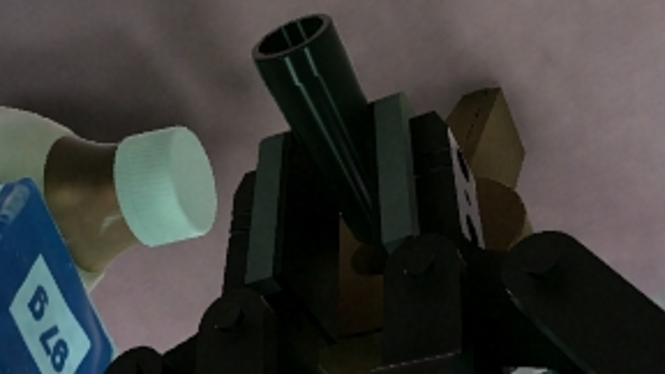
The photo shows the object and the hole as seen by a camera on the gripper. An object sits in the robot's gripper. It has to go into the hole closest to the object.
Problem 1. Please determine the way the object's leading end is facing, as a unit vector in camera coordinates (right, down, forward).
[0.39, 0.79, 0.48]

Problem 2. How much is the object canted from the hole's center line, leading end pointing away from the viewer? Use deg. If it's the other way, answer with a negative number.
+6

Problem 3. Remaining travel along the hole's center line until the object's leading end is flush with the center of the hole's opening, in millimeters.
12.7 mm

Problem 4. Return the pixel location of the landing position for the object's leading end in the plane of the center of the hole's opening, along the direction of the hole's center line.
(406, 275)

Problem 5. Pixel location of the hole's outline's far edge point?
(383, 230)

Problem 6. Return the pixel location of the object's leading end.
(382, 224)

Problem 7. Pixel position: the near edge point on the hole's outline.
(400, 268)

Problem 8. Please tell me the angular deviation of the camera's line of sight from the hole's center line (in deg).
63

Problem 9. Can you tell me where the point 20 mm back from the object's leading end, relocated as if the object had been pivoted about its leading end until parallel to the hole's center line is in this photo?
(343, 137)

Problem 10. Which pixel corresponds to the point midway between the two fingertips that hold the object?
(352, 172)

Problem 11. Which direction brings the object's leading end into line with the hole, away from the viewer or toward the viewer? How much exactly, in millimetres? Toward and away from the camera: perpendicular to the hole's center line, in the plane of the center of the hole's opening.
13.7 mm away
